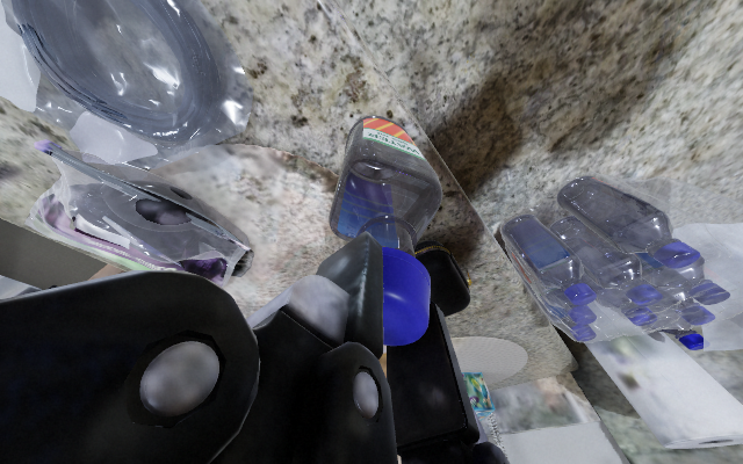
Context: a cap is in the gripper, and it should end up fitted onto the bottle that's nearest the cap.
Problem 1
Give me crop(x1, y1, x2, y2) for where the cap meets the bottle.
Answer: crop(310, 150, 480, 320)
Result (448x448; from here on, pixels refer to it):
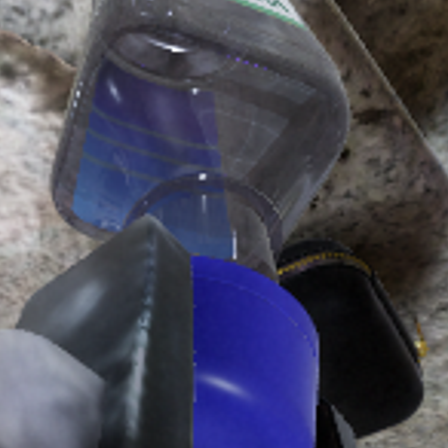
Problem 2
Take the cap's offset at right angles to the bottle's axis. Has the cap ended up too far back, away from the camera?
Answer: No
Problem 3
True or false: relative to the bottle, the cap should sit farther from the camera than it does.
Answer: True
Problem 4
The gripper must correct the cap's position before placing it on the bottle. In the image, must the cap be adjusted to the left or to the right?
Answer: To the right
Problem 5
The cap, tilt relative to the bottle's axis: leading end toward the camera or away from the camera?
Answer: away
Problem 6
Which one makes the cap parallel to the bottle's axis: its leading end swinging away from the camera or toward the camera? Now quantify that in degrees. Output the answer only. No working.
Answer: toward, 2°
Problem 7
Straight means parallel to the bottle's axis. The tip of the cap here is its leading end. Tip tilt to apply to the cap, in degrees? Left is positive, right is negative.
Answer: +14°
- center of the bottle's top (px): (207, 298)
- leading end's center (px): (204, 337)
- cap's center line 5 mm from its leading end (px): (197, 366)
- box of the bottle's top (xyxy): [134, 243, 280, 345]
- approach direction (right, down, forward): [-0.01, -0.62, 0.78]
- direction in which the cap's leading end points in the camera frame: [0.23, -0.59, 0.77]
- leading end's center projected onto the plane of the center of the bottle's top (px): (197, 254)
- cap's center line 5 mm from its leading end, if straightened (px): (207, 367)
